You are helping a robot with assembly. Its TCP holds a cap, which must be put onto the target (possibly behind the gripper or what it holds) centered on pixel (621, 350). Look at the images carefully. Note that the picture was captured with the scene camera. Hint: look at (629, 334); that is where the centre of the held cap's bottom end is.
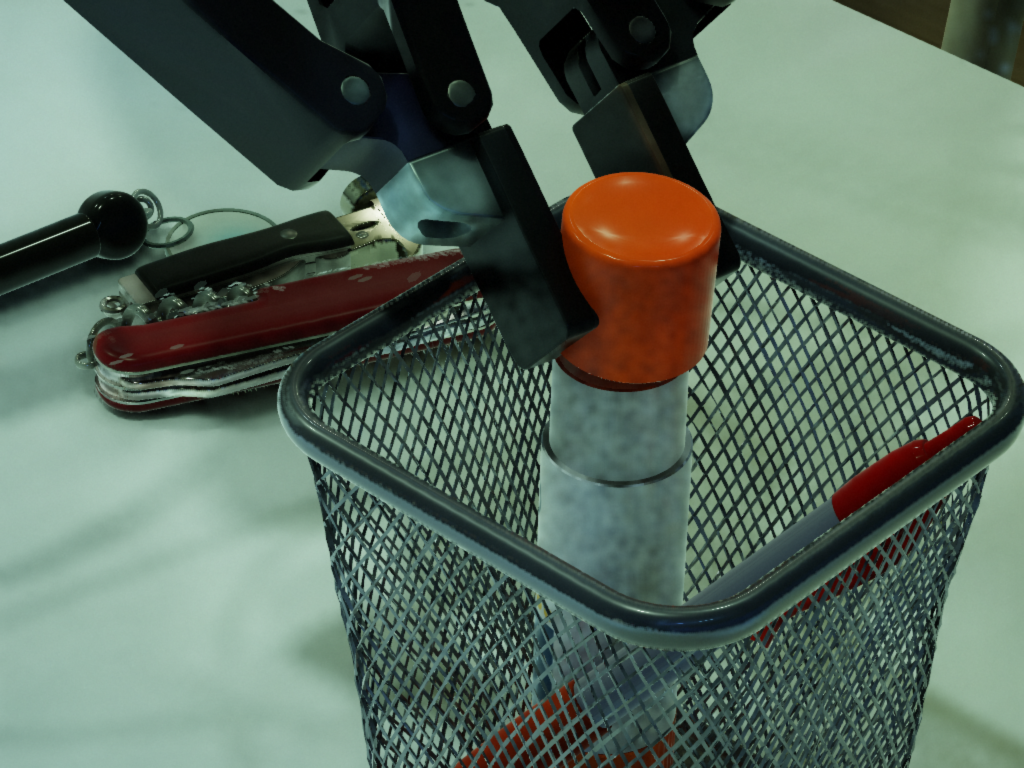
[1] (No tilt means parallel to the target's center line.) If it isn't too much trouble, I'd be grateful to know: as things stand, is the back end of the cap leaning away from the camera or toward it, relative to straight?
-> Toward
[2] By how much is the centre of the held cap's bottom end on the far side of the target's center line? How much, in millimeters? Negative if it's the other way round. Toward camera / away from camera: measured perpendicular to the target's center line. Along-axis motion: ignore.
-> -1.2
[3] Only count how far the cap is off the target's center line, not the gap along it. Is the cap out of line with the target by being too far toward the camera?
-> Yes
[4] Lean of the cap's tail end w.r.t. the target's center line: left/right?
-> right
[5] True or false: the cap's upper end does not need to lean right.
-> true
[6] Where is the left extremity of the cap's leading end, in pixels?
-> (550, 327)
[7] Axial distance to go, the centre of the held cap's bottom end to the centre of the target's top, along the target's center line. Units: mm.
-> 4.4 mm
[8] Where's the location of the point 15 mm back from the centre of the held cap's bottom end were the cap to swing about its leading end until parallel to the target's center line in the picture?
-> (632, 262)
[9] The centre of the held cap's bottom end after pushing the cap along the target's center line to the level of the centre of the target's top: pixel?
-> (628, 355)
